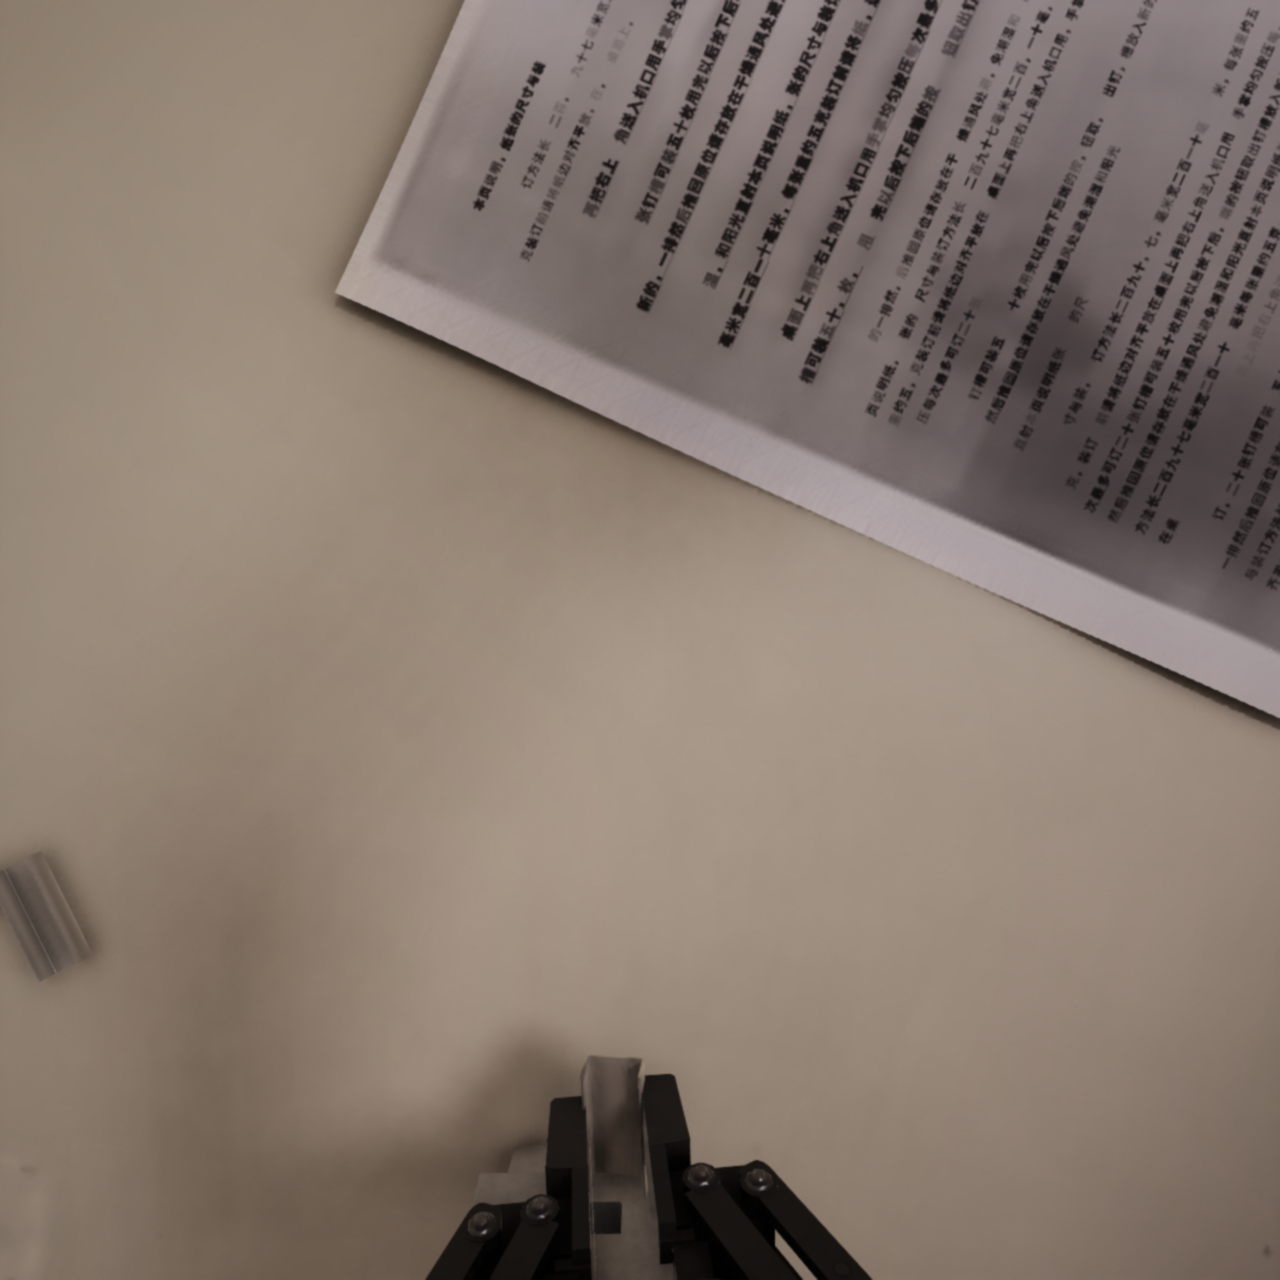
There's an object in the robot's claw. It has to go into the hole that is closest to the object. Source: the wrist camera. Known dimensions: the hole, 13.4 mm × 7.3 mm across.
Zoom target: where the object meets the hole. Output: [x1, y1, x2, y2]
[530, 1010, 770, 1250]
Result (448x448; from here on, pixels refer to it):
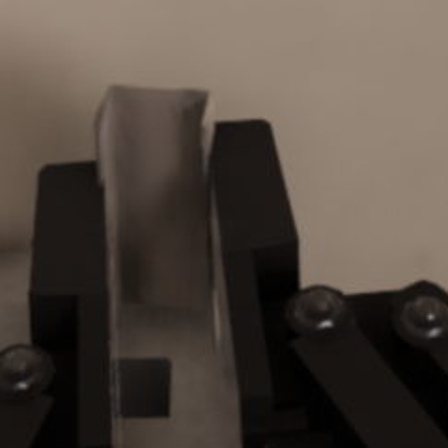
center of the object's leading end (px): (166, 325)
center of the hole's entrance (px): (112, 388)
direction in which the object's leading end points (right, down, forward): [0.05, 0.99, 0.15]
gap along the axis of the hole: 8 mm
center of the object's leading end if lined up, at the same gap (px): (108, 333)
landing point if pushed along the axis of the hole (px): (170, 379)
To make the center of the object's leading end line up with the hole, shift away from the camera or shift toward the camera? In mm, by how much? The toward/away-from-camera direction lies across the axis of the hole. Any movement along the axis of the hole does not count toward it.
0 mm
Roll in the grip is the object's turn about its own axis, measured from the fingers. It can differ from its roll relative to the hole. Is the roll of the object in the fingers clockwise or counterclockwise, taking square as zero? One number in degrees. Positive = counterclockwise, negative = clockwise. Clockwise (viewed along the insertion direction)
-13
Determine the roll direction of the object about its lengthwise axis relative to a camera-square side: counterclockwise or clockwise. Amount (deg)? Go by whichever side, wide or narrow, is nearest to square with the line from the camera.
clockwise, 12°
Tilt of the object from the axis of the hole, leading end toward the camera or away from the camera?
toward
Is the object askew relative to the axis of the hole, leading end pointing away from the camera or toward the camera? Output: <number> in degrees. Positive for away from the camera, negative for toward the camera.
-8
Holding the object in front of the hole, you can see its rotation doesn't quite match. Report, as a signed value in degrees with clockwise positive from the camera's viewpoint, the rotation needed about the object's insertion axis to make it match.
-7 degrees
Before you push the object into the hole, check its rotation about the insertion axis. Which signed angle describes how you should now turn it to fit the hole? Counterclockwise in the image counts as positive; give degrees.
+7°
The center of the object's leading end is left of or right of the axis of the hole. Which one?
right
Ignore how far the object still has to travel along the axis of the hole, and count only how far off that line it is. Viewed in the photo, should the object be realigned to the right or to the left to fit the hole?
Left
